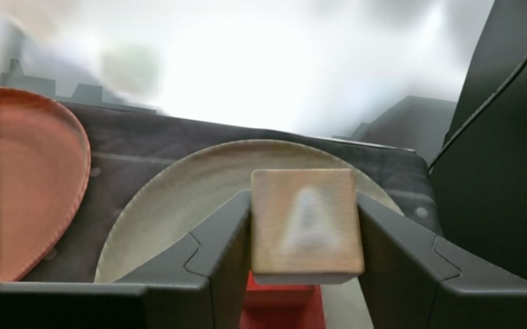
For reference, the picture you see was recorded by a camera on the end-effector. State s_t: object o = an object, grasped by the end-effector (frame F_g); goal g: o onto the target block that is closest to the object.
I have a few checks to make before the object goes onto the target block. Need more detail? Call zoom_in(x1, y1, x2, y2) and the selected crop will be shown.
zoom_in(180, 129, 380, 329)
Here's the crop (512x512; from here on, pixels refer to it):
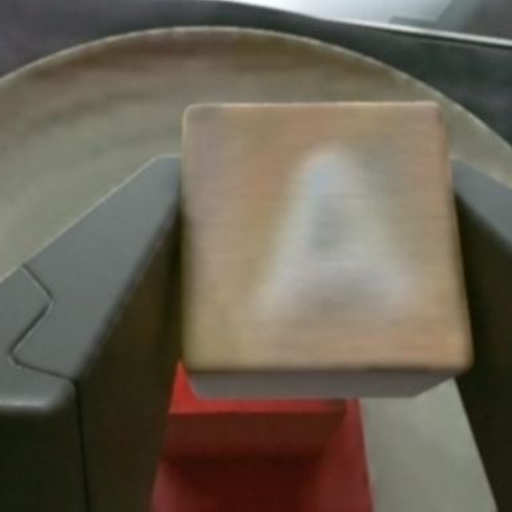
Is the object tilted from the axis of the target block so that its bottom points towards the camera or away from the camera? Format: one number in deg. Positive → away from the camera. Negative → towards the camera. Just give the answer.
13
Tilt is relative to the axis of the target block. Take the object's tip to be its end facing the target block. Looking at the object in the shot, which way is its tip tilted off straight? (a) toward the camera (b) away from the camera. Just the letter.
b
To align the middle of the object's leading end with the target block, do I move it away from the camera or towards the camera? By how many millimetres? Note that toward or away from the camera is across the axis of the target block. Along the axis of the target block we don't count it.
6 mm away
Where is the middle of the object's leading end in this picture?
[301, 285]
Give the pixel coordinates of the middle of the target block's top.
[250, 321]
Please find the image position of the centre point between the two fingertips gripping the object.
[290, 196]
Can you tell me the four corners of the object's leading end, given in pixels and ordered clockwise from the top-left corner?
[194, 184], [399, 182], [420, 399], [192, 399]
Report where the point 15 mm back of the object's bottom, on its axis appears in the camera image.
[309, 259]
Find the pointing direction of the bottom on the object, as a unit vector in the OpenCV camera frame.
[0.02, 0.42, 0.91]
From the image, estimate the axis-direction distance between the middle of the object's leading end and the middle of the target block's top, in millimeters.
31
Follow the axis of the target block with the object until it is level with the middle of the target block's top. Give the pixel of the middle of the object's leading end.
[274, 364]
